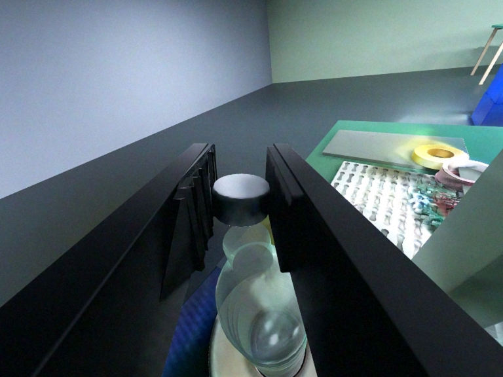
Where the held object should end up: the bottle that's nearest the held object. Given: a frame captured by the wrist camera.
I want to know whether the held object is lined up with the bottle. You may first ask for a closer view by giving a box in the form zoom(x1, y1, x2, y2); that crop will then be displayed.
zoom(180, 170, 300, 290)
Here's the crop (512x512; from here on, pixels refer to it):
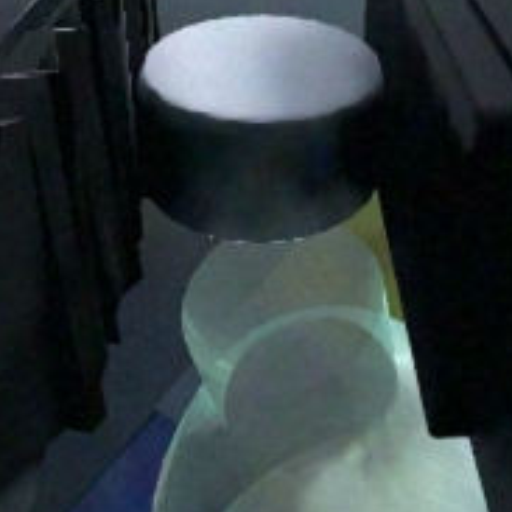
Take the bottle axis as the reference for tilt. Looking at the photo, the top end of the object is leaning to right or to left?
right
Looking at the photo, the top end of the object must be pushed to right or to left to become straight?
left
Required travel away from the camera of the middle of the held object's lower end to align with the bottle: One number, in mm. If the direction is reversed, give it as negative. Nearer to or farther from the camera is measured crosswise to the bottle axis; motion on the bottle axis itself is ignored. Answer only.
-8.6
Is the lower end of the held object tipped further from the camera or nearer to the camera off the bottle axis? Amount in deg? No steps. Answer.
nearer, 9 degrees
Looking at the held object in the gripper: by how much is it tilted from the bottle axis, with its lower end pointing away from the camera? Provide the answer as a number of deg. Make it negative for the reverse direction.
-9
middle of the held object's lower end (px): [262, 174]
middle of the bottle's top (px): [281, 295]
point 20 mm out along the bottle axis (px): [242, 163]
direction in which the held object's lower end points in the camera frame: [-0.02, 0.89, 0.45]
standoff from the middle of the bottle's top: 9.6 mm
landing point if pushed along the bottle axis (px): [278, 232]
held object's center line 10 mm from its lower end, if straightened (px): [242, 105]
